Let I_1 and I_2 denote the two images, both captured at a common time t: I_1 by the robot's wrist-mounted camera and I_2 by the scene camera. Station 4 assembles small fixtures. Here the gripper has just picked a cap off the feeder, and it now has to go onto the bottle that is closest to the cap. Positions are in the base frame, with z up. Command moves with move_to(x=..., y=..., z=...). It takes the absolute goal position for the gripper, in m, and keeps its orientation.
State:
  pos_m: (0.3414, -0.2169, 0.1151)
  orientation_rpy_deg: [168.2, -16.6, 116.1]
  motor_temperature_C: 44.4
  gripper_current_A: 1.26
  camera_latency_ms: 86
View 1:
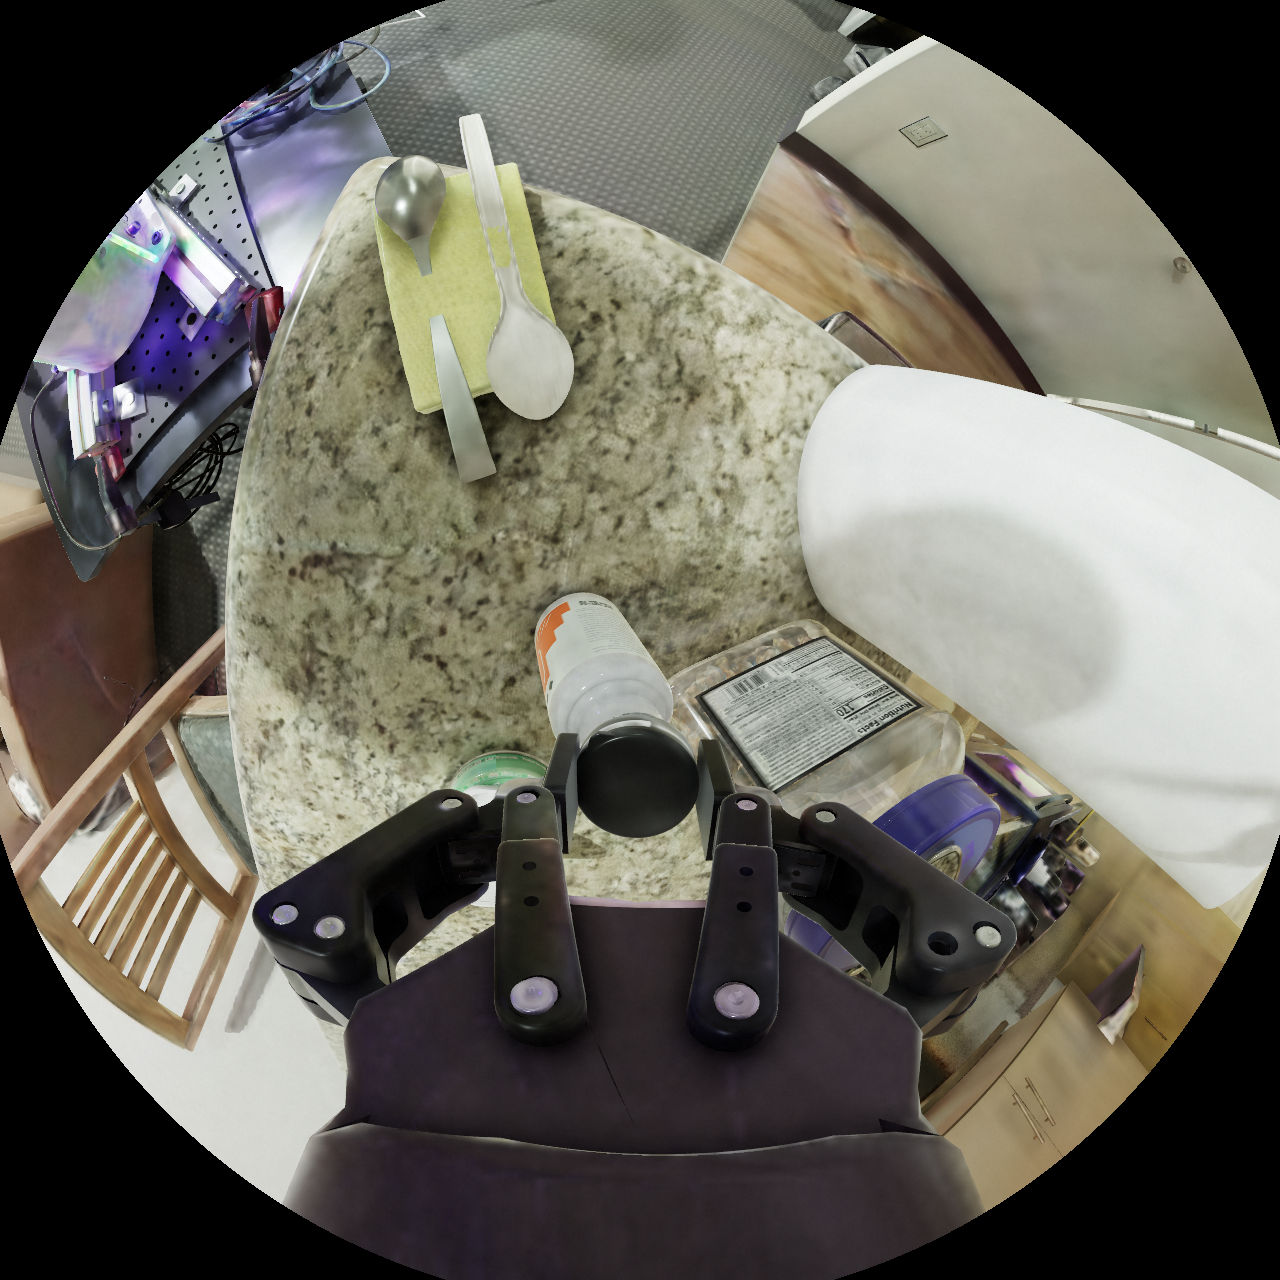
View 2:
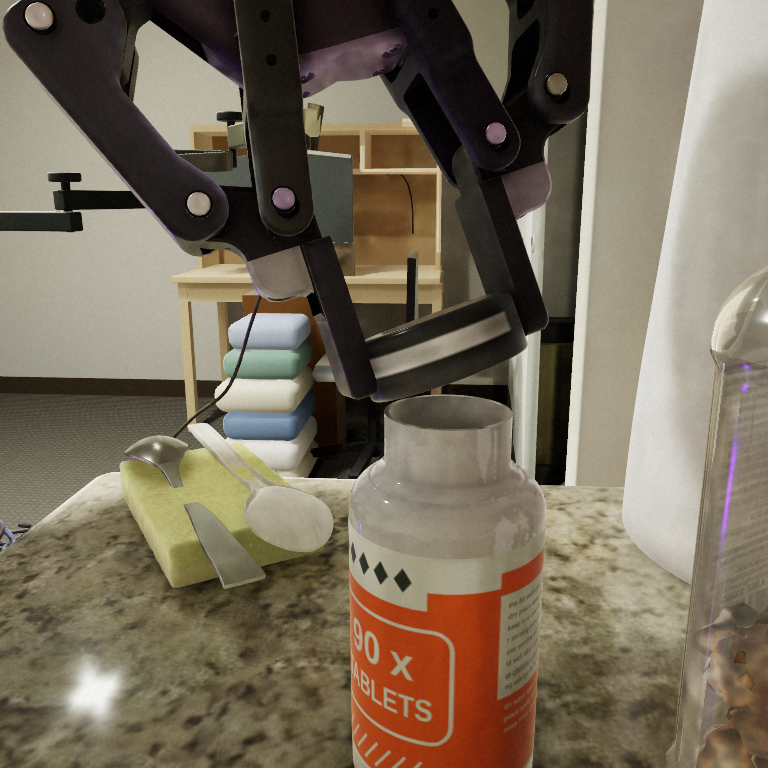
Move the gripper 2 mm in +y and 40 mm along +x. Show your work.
Now at (0.3414, -0.2169, 0.1151)
Move by (0.0400, 0.0020, 0.0000)
x: 0.3414 + 0.0400 = 0.3814
y: -0.2169 + 0.0020 = -0.2149
z: 0.1151 + 0.0000 = 0.1151
So: move_to(x=0.3814, y=-0.2149, z=0.1151)

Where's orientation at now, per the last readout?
[168.2, -16.6, 116.1]

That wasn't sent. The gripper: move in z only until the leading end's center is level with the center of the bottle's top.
move_to(x=0.3414, y=-0.2169, z=0.1053)
